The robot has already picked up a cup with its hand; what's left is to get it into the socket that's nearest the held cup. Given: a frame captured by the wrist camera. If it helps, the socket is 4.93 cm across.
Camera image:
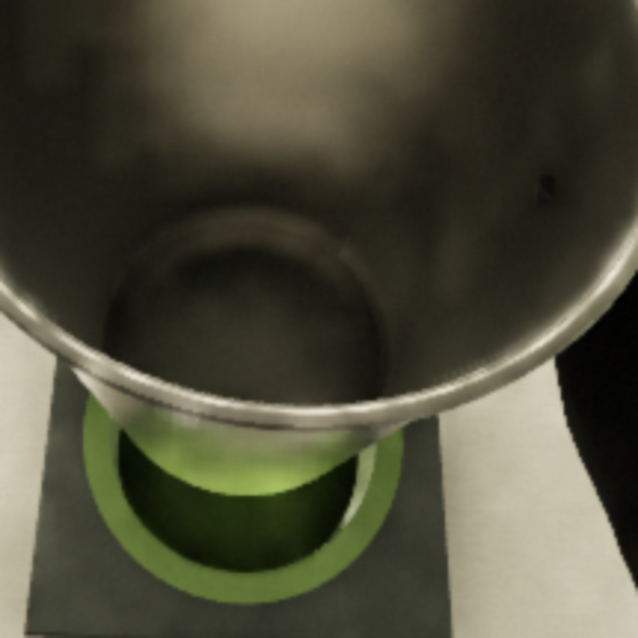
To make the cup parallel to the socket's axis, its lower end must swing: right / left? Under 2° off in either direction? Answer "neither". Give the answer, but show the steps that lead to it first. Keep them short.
Lower end at (244, 349)
50 mm back along its center line: (265, 214)
If it were straight, that would be at (269, 220)
The difference has a component of 3.8 px left
At about 9.12 px/mm, that's 3.8 / 9.12 = 0.4 mm
Its upper end leans asin(0.4 / 50) = 0° that way
So: neither
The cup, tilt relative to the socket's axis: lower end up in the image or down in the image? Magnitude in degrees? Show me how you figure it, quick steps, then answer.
Lower end at (244, 349)
50 mm back along its center line: (265, 214)
If it were straight, that would be at (269, 220)
The difference has a component of 5.9 px up in the image
At about 8.34 px/mm, that's 5.9 / 8.34 = 0.7 mm
Its upper end leans asin(0.7 / 50) = 1° that way, so its lower end points down in the image
So: 1° down
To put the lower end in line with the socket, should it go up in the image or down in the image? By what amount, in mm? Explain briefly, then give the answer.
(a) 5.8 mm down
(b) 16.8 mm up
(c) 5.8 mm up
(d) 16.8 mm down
Lower end at (244, 349), socket at (243, 429)
Gap along the axis ≈ 32.2 mm
Pushed straight in, it lands at (235, 398)
Its miss has a component of 31.0 px up in the image
Scale that way ≈ 5.37 px/mm
Offset = 31.0 / 5.37 = 5.8 mm
So: a
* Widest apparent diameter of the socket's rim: 271 px
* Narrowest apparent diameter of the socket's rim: 264 px
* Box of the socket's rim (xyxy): [111, 303, 376, 572]
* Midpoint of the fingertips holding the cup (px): (261, 160)
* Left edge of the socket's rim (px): (110, 428)
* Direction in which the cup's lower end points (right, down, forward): [-0.02, 0.45, 0.89]
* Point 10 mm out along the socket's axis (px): (246, 417)
